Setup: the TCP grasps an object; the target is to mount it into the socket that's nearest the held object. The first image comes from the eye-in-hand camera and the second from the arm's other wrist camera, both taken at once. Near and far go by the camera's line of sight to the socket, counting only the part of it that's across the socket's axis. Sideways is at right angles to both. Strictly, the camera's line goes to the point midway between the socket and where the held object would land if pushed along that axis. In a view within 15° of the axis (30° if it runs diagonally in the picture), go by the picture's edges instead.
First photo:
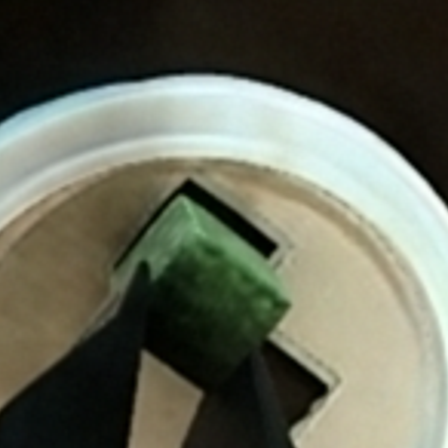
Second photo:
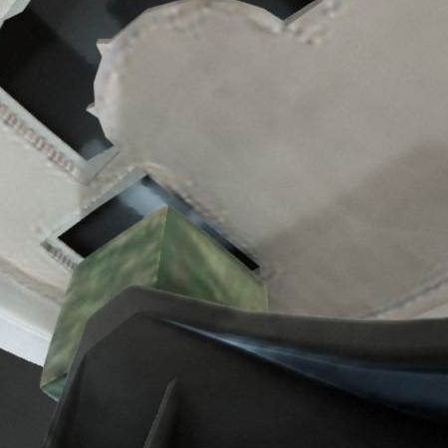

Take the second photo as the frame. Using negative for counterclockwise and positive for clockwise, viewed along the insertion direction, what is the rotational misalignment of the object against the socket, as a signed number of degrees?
+2°
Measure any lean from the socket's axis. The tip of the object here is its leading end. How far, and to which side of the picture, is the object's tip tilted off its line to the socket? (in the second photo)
2° to the left
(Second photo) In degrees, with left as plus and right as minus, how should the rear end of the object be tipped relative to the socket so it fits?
+2°
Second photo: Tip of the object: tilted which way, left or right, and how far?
2° to the left
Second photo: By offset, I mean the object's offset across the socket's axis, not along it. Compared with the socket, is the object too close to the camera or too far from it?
Too close
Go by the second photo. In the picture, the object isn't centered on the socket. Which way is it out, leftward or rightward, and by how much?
Rightward, 4.9 mm
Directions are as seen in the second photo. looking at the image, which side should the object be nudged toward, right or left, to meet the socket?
left
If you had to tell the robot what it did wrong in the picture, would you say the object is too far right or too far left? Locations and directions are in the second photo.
I'd say it's too far right.
